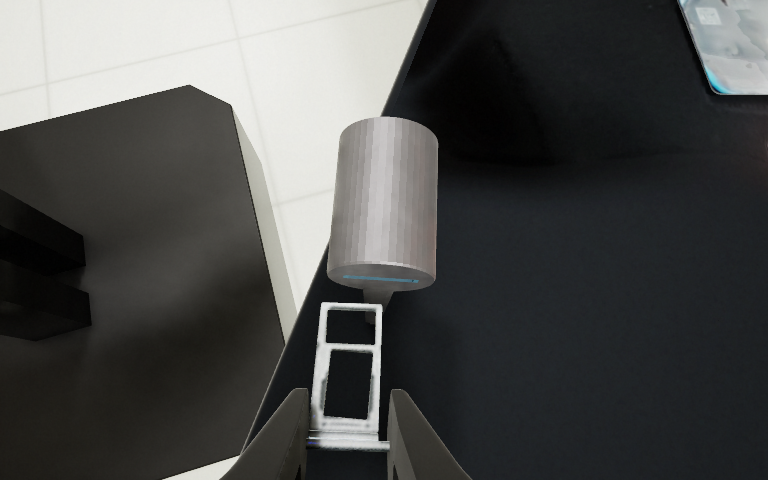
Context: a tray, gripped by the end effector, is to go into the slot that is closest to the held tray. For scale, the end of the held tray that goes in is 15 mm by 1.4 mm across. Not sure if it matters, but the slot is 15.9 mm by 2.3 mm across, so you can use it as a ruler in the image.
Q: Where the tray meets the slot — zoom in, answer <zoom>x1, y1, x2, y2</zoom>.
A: <zoom>210, 200, 490, 480</zoom>
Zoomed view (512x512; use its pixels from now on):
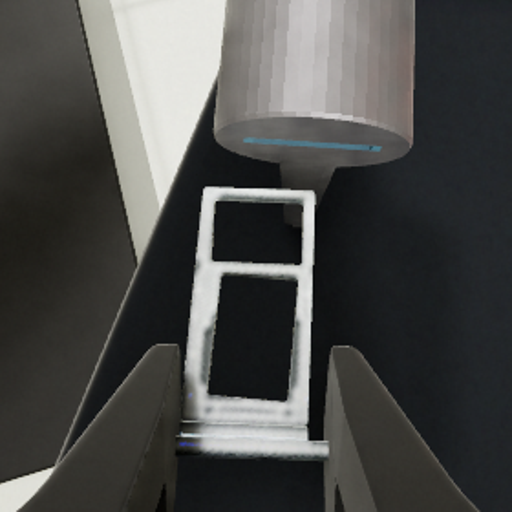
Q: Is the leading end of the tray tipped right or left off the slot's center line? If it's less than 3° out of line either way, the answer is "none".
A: none
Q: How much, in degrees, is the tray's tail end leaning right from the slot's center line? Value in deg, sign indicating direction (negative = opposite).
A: 1
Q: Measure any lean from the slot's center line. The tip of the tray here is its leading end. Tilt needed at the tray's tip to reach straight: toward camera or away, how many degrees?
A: Toward, 8°
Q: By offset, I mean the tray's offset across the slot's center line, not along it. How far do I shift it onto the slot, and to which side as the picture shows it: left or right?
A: 6.6 mm to the right
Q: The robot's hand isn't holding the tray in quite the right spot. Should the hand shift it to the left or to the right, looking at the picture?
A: It should shift it to the right.
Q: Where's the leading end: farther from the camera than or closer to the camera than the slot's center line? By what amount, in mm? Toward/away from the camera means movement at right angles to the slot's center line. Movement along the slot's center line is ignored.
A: 1.0 mm farther
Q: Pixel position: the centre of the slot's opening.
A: (312, 144)
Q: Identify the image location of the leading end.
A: (259, 189)
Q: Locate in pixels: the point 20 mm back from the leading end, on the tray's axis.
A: (251, 345)
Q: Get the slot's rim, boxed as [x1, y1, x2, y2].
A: [252, 138, 372, 150]
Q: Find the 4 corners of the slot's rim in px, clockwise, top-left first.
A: (252, 138), (372, 146), (370, 150), (253, 142)
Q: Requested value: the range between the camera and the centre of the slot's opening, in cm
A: 11.9 cm
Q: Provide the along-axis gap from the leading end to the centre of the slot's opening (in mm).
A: 6.3
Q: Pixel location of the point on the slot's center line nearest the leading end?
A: (309, 190)
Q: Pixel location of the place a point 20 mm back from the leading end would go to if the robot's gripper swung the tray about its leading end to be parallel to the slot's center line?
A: (247, 347)
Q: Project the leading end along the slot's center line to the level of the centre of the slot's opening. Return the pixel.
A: (263, 143)
